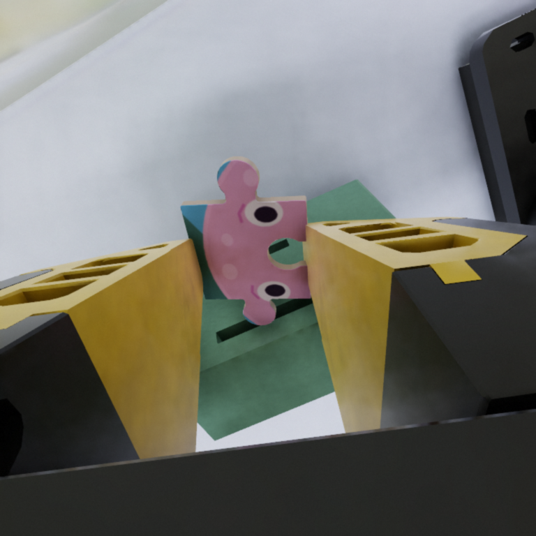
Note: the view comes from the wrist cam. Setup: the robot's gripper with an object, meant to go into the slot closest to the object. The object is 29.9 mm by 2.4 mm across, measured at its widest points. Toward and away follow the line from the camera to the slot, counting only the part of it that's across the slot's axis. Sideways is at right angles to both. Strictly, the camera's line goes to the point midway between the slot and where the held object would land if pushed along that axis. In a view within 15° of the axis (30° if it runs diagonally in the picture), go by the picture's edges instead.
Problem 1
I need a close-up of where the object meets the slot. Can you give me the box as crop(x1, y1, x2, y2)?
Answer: crop(0, 140, 320, 460)
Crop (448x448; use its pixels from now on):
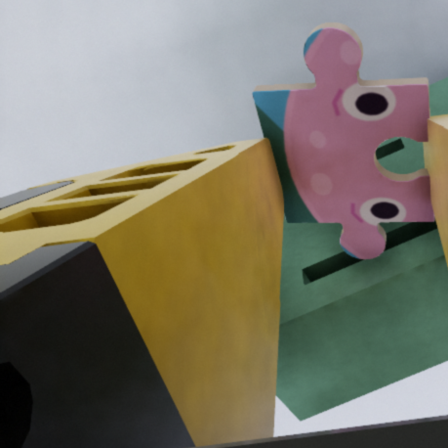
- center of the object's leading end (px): [365, 256]
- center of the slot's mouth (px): [369, 248]
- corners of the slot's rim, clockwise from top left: [301, 269], [434, 212], [441, 226], [303, 285]
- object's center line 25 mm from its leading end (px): [350, 159]
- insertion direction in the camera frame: [0.35, 0.72, 0.59]
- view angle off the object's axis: 45 deg
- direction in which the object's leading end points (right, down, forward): [0.10, 0.79, 0.60]
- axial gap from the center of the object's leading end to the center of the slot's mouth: 2.5 mm
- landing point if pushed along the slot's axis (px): [369, 263]
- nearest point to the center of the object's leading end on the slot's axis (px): [365, 241]
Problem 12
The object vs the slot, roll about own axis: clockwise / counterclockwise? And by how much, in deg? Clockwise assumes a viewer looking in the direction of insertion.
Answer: 17 deg clockwise
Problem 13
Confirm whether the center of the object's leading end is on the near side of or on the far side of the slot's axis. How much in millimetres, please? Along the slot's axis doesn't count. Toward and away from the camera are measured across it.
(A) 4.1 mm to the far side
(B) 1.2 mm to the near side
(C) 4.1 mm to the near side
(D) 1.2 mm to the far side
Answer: C
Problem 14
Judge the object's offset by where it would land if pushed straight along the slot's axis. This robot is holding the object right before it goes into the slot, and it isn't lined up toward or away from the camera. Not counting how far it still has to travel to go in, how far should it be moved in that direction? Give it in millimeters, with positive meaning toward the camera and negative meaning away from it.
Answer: -4.1 mm
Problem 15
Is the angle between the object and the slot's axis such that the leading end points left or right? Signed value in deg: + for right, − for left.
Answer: -14
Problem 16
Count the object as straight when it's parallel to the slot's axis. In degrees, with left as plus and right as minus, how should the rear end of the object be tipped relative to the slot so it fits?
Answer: +14°
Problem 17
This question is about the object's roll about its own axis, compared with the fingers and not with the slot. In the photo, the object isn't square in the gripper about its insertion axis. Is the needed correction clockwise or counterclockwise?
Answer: Counterclockwise
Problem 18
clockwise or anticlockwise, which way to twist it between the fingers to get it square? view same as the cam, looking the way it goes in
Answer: anticlockwise
